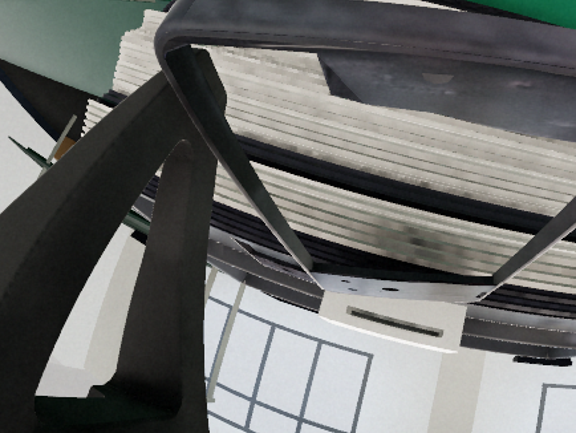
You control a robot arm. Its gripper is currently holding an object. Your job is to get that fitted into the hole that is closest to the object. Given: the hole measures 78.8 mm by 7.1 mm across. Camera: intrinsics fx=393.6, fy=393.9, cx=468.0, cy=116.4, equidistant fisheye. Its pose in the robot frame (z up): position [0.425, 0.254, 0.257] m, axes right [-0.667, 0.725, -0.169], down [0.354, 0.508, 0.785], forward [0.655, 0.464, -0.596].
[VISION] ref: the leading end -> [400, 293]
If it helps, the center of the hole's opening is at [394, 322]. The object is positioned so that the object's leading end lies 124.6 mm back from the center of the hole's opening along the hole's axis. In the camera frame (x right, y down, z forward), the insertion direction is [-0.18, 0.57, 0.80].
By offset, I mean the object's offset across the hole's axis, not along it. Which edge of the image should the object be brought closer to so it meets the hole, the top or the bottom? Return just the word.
bottom

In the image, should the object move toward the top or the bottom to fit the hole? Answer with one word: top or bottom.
bottom

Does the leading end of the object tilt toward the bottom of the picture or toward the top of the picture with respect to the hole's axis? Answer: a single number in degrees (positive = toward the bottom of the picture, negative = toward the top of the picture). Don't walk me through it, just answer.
0

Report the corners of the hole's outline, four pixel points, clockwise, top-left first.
[347, 305], [444, 329], [442, 338], [345, 313]

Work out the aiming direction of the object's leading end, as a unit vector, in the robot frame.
[0.85, 0.53, 0.00]

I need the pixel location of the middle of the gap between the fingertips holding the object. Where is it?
[428, 90]

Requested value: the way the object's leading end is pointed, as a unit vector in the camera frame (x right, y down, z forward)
[-0.18, 0.57, 0.80]

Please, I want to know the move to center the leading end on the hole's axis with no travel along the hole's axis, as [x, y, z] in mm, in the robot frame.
[0.9, -1.5, 4.5]

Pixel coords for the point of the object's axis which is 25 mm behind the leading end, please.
[401, 284]

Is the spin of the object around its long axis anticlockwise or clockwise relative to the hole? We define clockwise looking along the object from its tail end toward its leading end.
anticlockwise

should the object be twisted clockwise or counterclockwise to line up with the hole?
clockwise

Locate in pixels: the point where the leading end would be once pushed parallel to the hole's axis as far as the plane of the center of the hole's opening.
[397, 317]
